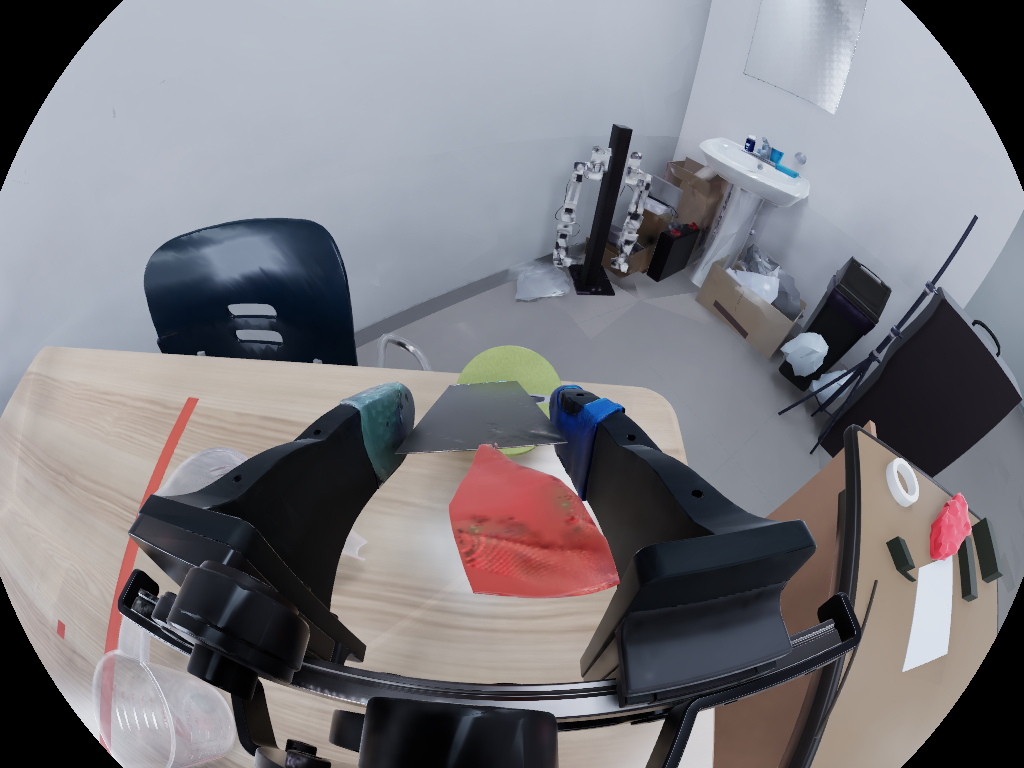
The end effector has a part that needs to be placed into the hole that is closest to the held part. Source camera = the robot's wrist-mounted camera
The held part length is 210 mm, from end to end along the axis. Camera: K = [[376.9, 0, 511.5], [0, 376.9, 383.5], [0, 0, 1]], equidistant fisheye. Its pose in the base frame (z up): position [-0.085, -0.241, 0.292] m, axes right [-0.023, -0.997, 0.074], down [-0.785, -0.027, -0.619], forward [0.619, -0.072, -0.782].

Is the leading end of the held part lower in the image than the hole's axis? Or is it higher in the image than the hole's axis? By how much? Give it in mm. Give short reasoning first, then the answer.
Leading end at (483, 383), hole at (509, 401)
Gap along the axis ≈ 16.4 mm
Pushed straight in, it lands at (483, 381)
Its miss has a component of 20.1 px up in the image
Scale that way ≈ 1.44 px/mm
Offset = 20.1 / 1.44 = 14.0 mm
=> higher, 14.0 mm
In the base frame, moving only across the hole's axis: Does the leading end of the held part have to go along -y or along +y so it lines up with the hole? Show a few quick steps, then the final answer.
Move right ≈ 18.0 mm, along [0.03, -1.00, 0.02]
Move down in the image ≈ 13.9 mm, along [-0.73, -0.03, -0.69]
y: 18.0 × -1.0 + 13.9 × -0.03 = -18.4 mm
=> -y
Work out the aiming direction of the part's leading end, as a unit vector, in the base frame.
[0.70, 0.03, -0.72]
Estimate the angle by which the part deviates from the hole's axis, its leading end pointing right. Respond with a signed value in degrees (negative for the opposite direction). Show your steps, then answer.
Leading end at (483, 383)
50 mm back along its center line: (484, 393)
If it were straight, that would be at (482, 391)
The difference has a component of 2.2 px right
At about 1.95 px/mm, that's 2.2 / 1.95 = 1.1 mm
Its tail end leans asin(1.1 / 50) = 1° that way, so its leading end points left
=> -1
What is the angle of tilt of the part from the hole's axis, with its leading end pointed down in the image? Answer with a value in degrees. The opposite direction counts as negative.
-1
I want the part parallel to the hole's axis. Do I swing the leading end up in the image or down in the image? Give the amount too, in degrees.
down, 1°
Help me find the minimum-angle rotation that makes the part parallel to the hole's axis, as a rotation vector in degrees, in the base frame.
[-1, 1, -1]
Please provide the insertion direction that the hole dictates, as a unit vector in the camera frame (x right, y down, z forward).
[-0.07, -0.09, 0.99]
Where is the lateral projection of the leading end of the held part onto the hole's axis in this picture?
(510, 404)
